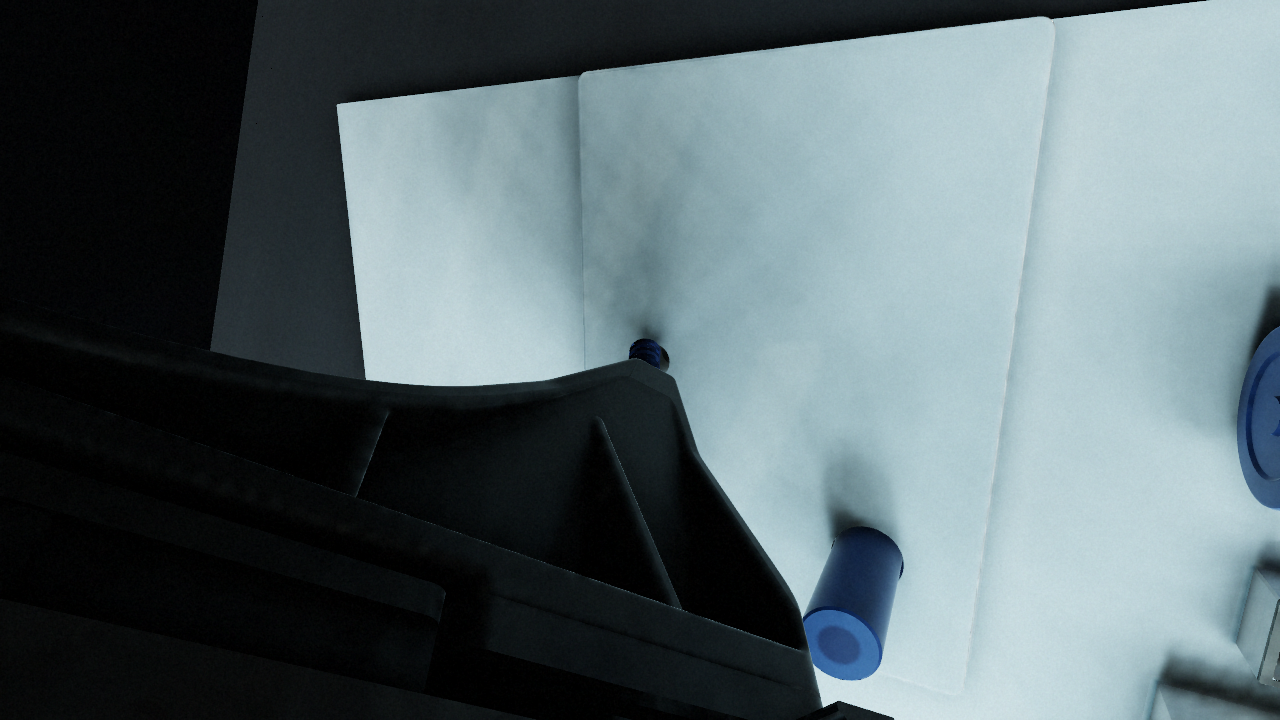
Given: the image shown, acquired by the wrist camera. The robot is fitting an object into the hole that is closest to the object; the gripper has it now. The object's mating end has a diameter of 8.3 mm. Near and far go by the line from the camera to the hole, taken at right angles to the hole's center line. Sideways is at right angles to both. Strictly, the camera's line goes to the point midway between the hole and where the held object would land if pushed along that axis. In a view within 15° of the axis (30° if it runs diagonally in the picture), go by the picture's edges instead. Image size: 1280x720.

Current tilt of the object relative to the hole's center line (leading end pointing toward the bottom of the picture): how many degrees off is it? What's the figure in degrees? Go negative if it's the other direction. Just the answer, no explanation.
-32
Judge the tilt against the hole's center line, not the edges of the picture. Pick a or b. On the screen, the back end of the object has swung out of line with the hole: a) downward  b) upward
a
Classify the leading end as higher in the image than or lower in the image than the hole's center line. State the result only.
higher
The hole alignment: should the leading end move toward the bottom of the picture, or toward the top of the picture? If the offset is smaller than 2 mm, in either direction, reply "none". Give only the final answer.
down
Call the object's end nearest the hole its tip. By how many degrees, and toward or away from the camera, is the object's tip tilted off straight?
11 degrees, away from the camera.
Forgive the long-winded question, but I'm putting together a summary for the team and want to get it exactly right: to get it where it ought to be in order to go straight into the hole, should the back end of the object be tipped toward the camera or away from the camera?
Away
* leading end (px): (645, 350)
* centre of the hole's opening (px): (654, 360)
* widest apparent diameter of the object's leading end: 31 px
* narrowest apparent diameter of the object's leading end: 25 px
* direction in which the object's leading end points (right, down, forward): [0.05, -0.60, 0.80]
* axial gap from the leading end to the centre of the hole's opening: 4.2 mm
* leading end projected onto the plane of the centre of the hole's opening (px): (652, 347)
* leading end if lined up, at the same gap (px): (646, 363)
